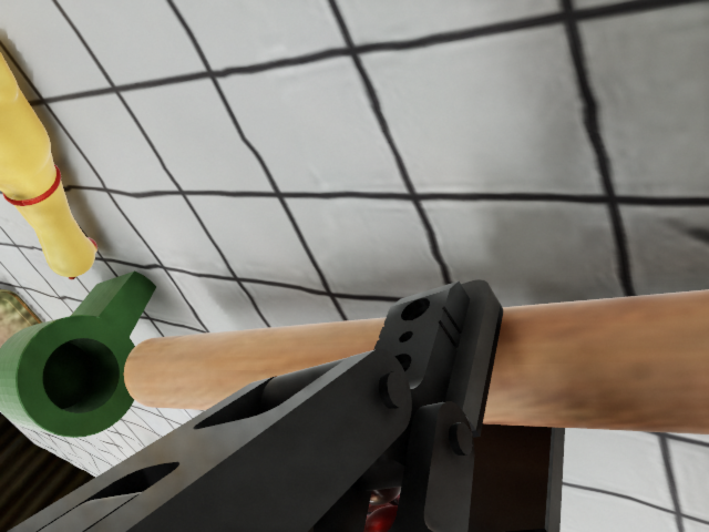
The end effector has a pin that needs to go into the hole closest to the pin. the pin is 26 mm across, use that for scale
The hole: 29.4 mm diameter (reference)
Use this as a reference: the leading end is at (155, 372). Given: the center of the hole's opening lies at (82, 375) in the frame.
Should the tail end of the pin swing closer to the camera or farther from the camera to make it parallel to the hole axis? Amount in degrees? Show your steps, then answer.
Leading end at (155, 372)
50 mm back along its center line: (231, 370)
If it were straight, that would be at (215, 371)
The difference has a component of 16.0 px farther from the camera
At about 2.8 px/mm, that's 16.0 / 2.8 = 5.7 mm
Its tail end leans asin(5.7 / 50) = 7° that way, so its leading end points closer to the camera
Final answer: closer, 7°

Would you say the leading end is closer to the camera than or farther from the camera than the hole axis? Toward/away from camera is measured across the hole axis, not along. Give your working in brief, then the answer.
Leading end at (155, 372), hole at (82, 375)
Gap along the axis ≈ 31.1 mm
Pushed straight in, it lands at (125, 372)
Its miss has a component of 43.4 px farther from the camera
Scale that way ≈ 2.5 px/mm
Offset = 43.4 / 2.5 = 17.4 mm
Final answer: farther

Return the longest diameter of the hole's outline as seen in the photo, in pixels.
78 px

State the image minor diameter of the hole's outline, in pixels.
73 px

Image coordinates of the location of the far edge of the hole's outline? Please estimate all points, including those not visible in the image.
(119, 374)

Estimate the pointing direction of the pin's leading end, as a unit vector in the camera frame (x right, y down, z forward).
[-0.71, 0.12, 0.70]

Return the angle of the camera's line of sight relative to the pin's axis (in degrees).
28°

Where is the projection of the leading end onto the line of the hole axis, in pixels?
(108, 375)
